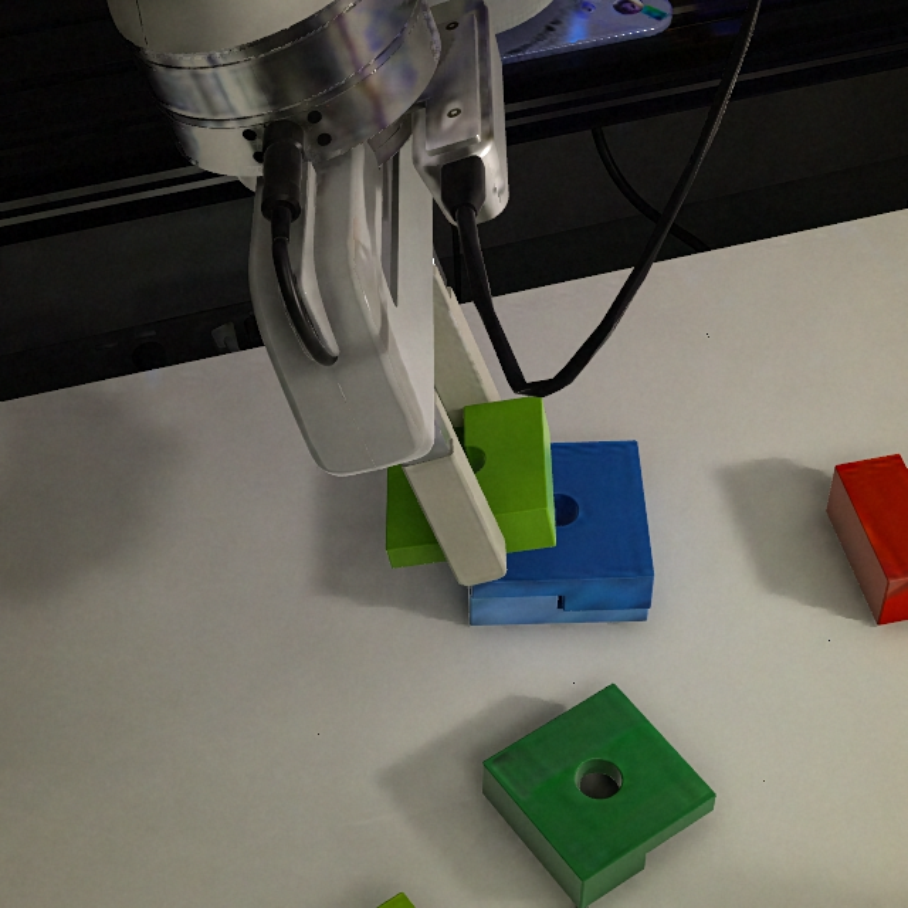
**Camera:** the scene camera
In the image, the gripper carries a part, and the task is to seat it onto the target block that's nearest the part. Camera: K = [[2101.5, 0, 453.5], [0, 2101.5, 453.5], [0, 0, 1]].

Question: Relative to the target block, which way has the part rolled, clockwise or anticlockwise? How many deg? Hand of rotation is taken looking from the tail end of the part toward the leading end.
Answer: 1° clockwise
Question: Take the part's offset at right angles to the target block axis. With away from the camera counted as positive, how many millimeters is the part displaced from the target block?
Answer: -24.4 mm
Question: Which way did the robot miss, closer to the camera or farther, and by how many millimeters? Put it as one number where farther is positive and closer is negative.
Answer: -24.4 mm
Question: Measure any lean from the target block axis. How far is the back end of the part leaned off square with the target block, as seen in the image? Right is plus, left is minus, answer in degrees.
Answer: -11°
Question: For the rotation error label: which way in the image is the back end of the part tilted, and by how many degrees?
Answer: Left, 11°
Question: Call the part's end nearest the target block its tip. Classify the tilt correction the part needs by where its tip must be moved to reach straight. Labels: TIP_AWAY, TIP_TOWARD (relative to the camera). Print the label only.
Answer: TIP_AWAY
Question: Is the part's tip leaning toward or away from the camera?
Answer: It's leaning toward the camera.
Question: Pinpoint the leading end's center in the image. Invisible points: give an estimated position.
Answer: (472, 499)
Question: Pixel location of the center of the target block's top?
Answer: (556, 509)
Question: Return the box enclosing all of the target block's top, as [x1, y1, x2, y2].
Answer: [463, 439, 655, 583]
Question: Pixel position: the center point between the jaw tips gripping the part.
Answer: (481, 492)
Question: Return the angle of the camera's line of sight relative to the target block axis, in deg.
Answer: 40
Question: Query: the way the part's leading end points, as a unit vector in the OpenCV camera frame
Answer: [0.19, 0.71, 0.68]
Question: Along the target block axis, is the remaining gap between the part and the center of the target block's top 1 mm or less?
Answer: no
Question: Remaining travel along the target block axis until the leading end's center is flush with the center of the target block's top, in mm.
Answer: 33.9 mm
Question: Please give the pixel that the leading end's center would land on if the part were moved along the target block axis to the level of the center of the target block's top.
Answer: (472, 556)
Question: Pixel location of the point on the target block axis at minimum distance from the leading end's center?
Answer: (559, 451)
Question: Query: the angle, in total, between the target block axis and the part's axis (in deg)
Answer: 12
